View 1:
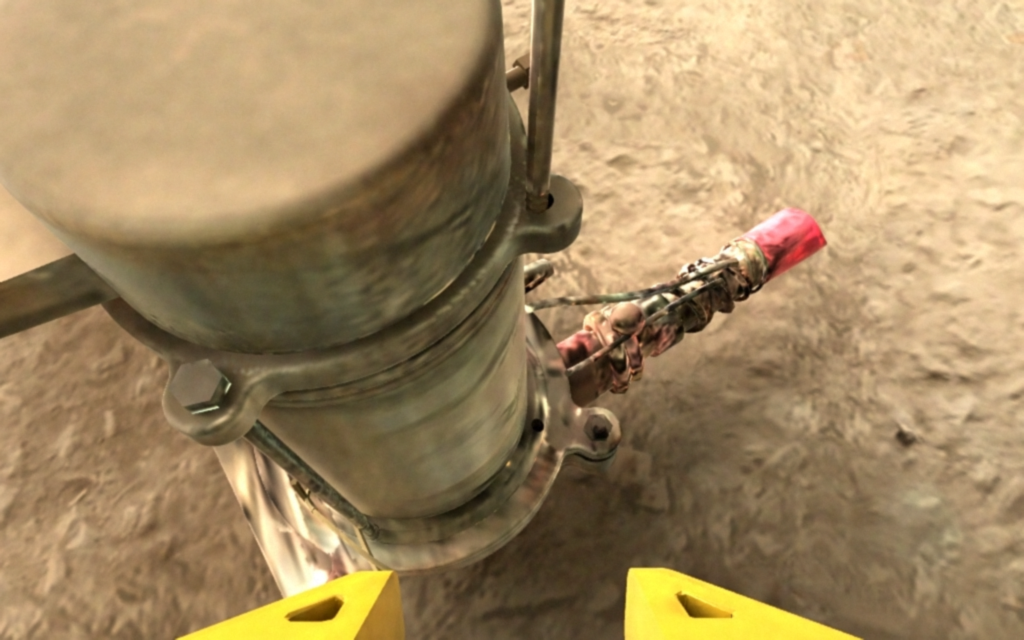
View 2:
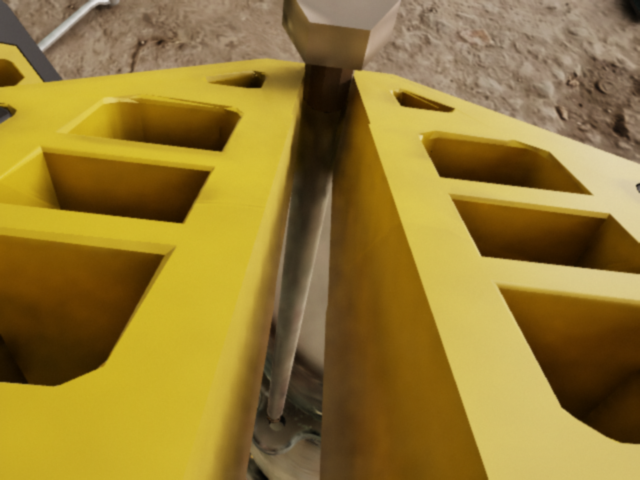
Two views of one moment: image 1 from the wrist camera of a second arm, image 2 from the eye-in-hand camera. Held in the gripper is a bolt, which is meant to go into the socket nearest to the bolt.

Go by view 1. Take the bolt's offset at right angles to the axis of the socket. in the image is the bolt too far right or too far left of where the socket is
too far left
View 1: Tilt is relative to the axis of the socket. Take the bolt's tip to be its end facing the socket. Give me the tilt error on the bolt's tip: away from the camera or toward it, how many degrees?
Toward the camera, 2°
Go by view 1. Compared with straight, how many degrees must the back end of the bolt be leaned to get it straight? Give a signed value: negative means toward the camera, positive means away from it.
-2°
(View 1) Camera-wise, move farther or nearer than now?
Farther
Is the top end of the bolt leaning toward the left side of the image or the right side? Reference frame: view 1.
Right side
